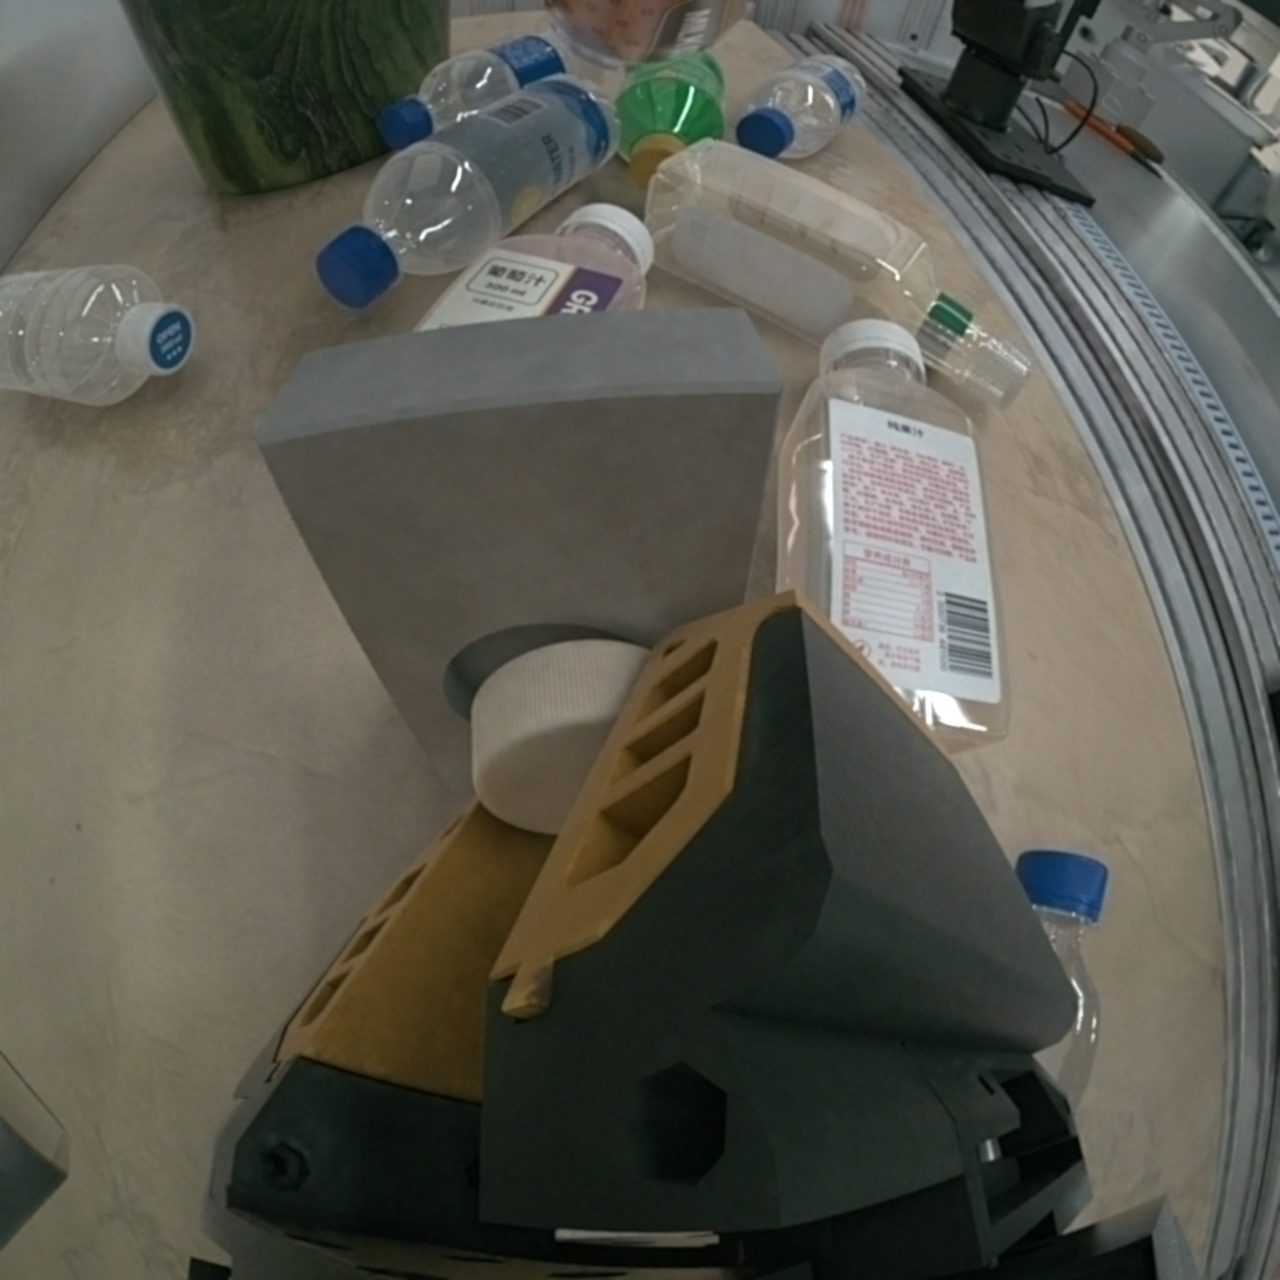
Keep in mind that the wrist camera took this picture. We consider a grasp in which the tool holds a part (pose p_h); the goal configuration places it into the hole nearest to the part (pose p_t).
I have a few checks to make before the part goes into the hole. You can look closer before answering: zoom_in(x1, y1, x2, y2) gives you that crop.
zoom_in(380, 430, 880, 930)
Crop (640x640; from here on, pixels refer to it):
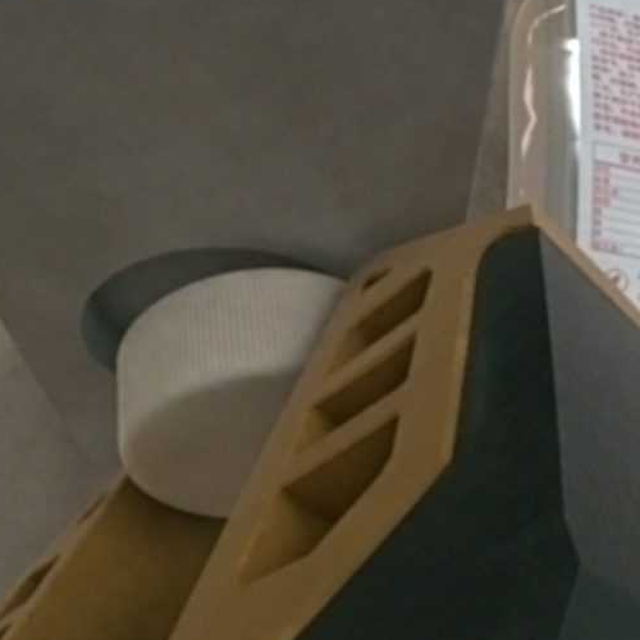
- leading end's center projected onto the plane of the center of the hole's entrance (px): (257, 335)
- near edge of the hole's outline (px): (215, 246)
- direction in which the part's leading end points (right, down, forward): [-0.15, -0.73, 0.67]
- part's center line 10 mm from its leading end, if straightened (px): (262, 435)
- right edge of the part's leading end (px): (396, 354)
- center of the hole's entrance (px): (220, 334)
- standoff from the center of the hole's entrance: 4.4 mm
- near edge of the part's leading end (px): (258, 268)
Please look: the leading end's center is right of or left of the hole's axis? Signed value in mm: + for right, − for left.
4.8
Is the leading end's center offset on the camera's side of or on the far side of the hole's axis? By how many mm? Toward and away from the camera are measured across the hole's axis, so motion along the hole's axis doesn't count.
0.4 mm to the far side
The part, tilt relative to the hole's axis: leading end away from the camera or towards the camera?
away
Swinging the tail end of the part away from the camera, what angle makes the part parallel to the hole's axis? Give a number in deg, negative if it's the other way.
6
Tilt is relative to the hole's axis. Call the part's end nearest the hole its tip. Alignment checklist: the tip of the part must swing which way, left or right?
right
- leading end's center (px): (259, 364)
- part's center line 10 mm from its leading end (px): (266, 431)
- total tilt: 7°
